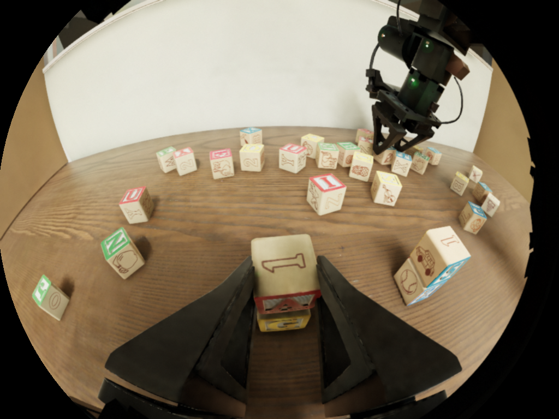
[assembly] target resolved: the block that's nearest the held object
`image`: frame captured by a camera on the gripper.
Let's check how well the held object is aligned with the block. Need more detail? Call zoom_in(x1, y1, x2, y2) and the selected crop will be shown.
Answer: zoom_in(230, 230, 340, 340)
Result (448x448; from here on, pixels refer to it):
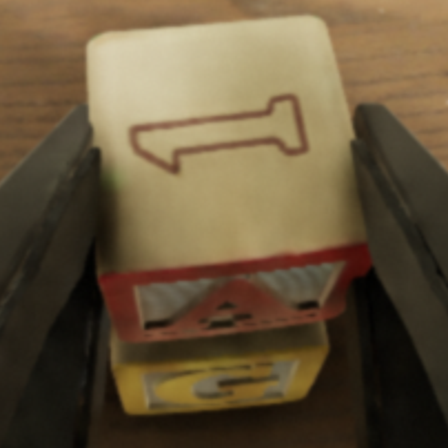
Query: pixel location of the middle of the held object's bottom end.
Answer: [216, 233]
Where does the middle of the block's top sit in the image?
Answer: [211, 261]
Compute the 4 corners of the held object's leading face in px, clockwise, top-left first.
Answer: [107, 148], [297, 130], [336, 319], [122, 344]
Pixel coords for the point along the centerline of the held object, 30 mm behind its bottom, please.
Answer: [225, 132]
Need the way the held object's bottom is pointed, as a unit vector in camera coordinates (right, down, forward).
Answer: [-0.02, 0.70, 0.71]
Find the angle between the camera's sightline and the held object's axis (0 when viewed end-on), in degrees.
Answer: 21.6 deg
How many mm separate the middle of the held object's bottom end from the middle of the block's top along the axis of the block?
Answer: 4 mm
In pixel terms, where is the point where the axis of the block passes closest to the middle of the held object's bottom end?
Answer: [212, 249]
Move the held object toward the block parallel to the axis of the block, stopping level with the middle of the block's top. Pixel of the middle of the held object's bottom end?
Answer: [215, 244]
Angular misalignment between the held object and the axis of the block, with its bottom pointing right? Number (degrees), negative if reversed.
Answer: -0.3
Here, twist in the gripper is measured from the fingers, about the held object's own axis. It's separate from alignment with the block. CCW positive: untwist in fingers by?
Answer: -7.9°
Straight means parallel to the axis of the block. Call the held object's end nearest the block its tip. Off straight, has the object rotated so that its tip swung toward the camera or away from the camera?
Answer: Away from the camera
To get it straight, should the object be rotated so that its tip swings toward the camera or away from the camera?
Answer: Toward the camera
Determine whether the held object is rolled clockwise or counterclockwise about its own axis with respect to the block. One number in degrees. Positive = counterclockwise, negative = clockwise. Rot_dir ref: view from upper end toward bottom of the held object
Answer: 1.5
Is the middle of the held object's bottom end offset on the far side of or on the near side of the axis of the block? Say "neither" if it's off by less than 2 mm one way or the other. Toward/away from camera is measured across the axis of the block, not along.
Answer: Far side
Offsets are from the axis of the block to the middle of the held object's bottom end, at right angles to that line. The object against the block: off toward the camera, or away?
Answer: away
